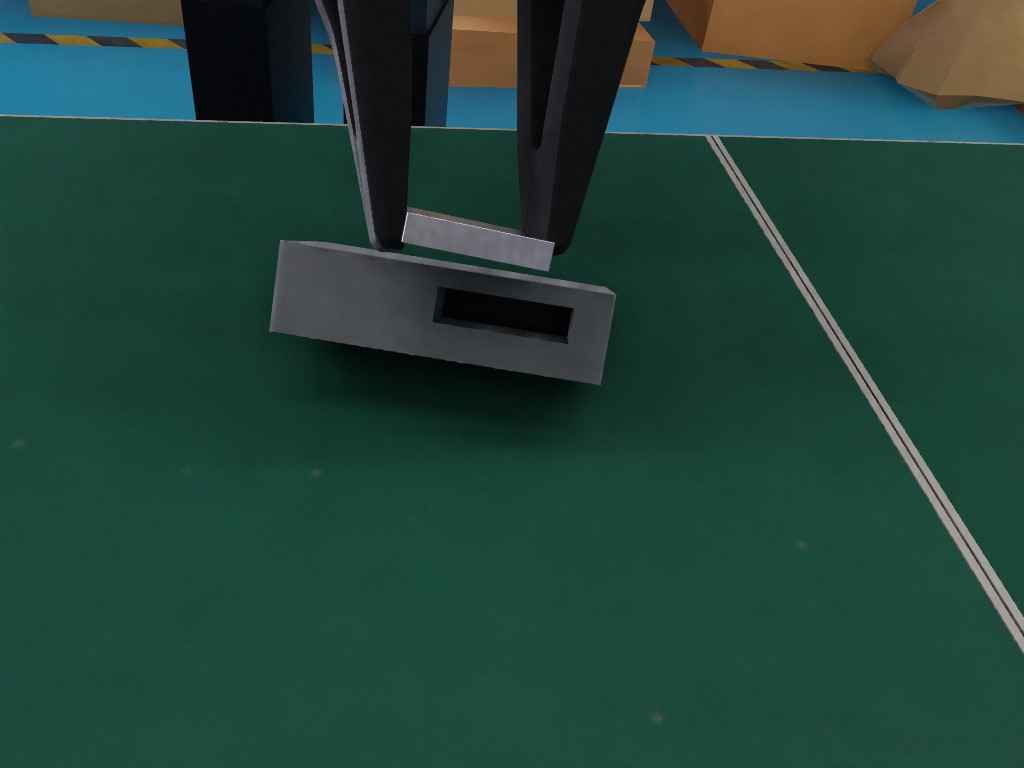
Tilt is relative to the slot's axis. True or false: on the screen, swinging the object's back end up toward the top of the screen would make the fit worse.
False

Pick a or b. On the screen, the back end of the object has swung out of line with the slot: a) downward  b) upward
a

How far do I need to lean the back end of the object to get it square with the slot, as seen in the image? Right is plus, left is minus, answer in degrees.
-14°

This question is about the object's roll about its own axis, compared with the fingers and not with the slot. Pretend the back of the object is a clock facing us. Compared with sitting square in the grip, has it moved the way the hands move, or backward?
It has moved the way the hands move, 9°.

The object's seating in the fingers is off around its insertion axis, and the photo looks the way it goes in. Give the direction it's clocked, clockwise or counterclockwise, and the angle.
clockwise, 9°

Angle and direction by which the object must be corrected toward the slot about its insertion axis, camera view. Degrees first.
3° counterclockwise

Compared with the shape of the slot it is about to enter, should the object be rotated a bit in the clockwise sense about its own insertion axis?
No

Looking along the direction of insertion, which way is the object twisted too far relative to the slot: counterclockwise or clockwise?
clockwise

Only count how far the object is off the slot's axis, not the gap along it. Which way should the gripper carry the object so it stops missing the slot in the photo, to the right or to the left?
It should carry it to the right.

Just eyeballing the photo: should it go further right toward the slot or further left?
It should go further right.

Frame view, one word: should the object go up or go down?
down
